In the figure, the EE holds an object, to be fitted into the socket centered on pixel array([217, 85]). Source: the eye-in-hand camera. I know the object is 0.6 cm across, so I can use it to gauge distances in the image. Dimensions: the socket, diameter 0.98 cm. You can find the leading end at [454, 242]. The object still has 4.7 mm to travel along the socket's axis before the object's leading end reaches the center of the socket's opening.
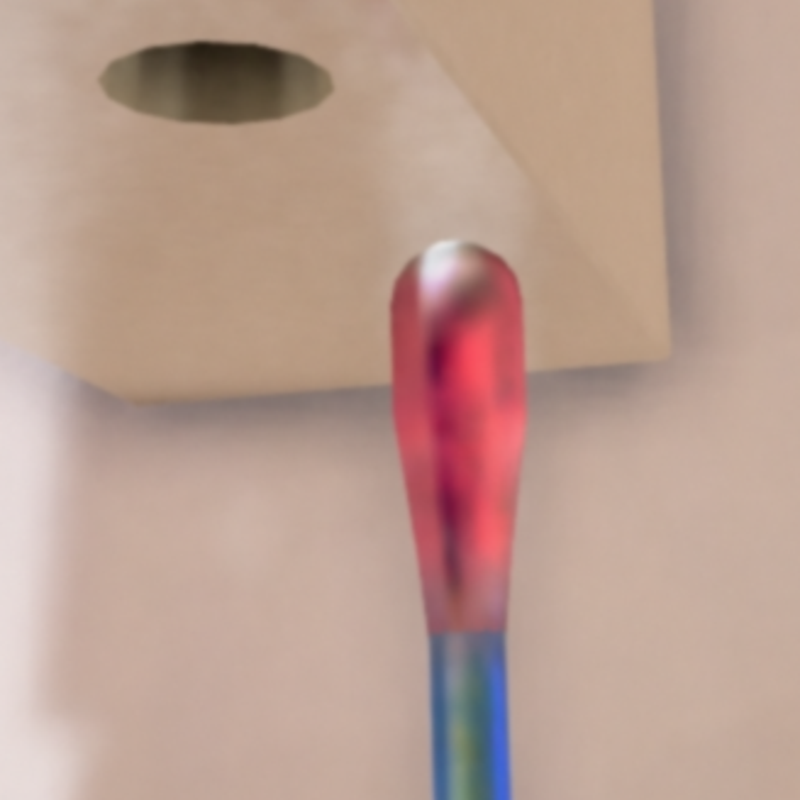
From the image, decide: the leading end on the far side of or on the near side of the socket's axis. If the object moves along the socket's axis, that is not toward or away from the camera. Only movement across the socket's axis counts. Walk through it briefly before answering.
Leading end at [454, 242], socket at [217, 85]
Gap along the axis ≈ 4.7 mm
Pushed straight in, it lands at [451, 143]
Its miss has a component of 59.7 px to the far side
Scale that way ≈ 7.74 px/mm
Offset = 59.7 / 7.74 = 7.7 mm
=> far side
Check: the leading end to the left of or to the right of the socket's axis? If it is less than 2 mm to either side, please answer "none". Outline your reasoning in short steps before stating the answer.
Leading end at [454, 242], socket at [217, 85]
Gap along the axis ≈ 4.7 mm
Pushed straight in, it lands at [451, 143]
Its miss has a component of 232.8 px right
Scale that way ≈ 23.01 px/mm
Offset = 232.8 / 23.01 = 10.1 mm
=> right
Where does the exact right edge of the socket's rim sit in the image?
[335, 84]
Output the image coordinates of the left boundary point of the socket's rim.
[98, 85]
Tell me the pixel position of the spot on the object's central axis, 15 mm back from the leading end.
[465, 573]
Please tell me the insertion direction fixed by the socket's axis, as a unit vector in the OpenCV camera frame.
[-0.04, -0.97, 0.23]
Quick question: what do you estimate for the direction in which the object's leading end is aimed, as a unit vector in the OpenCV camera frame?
[-0.04, -0.98, 0.22]
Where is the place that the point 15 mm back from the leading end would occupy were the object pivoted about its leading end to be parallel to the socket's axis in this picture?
[465, 572]
